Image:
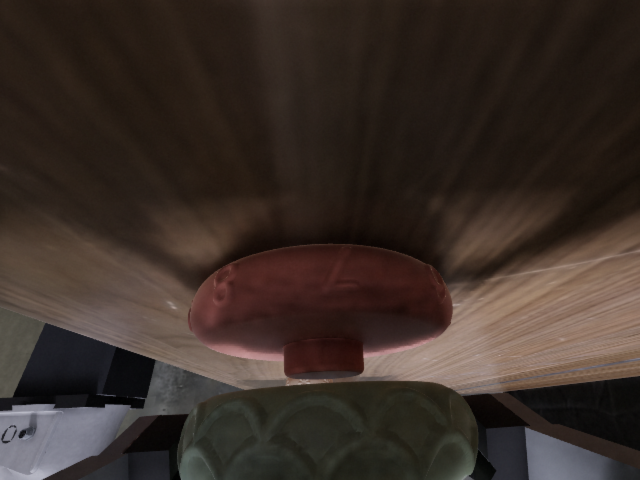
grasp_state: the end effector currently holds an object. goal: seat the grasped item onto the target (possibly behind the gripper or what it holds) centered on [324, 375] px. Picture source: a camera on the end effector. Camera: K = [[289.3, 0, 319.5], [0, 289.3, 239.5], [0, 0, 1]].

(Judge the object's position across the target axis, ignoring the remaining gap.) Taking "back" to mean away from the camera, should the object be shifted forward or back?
back
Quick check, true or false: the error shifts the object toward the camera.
True
